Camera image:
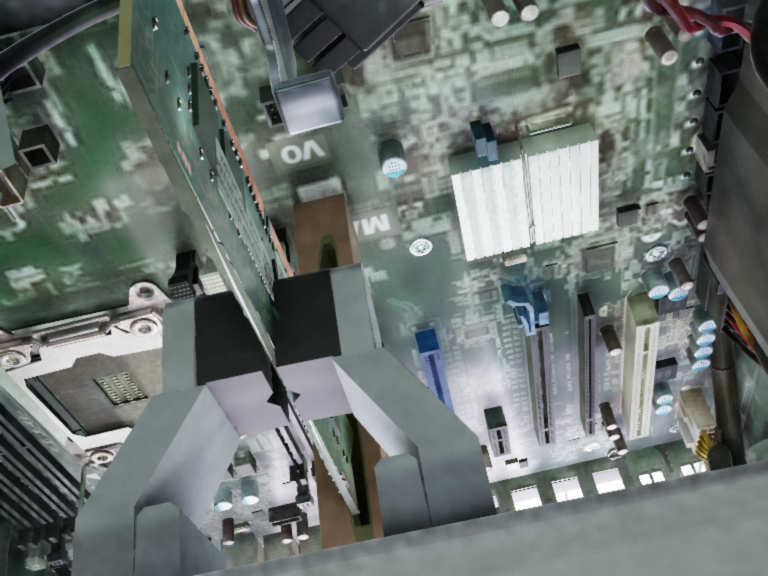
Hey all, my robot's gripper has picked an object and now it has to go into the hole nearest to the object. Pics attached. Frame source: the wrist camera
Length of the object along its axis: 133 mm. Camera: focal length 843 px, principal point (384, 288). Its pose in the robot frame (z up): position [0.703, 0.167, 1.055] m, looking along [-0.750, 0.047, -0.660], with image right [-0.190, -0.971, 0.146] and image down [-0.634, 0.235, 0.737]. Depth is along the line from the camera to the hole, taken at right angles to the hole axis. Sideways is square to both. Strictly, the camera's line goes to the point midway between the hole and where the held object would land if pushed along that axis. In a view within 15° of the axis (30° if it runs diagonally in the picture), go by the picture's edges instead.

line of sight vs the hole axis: 31°
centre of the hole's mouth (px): (351, 461)
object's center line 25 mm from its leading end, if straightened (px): (320, 392)
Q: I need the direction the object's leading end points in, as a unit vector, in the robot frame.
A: [-0.99, 0.04, -0.15]
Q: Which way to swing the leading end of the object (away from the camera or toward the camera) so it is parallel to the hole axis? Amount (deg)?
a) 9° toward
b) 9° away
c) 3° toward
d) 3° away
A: a
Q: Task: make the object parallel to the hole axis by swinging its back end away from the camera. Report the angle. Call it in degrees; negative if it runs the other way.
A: +9
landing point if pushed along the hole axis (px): (351, 460)
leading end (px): (347, 450)
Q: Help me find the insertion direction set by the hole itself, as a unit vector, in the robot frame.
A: [-1.00, 0.00, 0.00]
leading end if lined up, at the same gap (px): (347, 452)
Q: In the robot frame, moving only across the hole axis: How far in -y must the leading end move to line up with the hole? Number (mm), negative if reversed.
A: 0
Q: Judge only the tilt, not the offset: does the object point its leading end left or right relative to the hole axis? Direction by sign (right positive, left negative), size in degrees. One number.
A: 0
